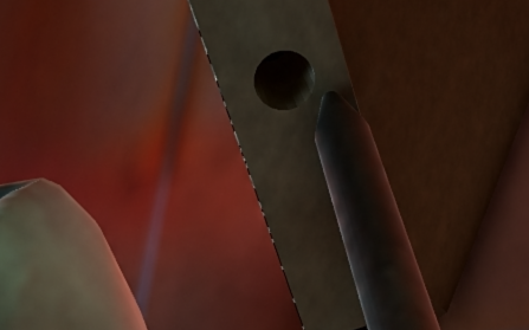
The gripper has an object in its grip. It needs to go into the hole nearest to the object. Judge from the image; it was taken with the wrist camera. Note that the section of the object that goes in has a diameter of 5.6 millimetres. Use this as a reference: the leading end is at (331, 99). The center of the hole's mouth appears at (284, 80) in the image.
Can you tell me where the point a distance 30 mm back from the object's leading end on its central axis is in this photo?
(376, 258)
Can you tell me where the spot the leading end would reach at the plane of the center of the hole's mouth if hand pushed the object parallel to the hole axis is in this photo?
(329, 96)
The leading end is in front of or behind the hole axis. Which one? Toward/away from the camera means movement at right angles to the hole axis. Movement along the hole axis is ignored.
behind
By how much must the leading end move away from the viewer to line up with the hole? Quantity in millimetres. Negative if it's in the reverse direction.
-3.5
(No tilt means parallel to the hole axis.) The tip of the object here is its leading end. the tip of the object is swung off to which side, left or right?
right
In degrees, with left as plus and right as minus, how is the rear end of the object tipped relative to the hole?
+5°
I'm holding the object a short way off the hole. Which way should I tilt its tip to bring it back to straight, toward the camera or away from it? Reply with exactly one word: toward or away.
away
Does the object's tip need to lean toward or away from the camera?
It needs to lean away from the camera.
